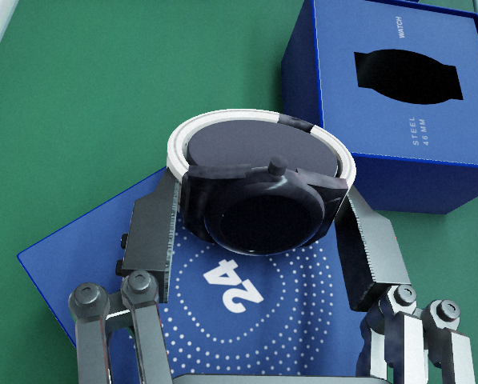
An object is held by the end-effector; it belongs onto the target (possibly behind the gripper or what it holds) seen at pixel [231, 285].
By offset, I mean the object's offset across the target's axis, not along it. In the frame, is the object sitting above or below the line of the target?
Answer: Above
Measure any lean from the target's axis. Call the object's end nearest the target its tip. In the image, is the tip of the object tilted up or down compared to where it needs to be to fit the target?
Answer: down
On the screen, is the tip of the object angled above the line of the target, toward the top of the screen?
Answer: No
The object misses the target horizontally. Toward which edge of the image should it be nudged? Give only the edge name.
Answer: left
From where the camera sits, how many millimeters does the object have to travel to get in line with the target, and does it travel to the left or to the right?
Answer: 5.8 mm, to the left
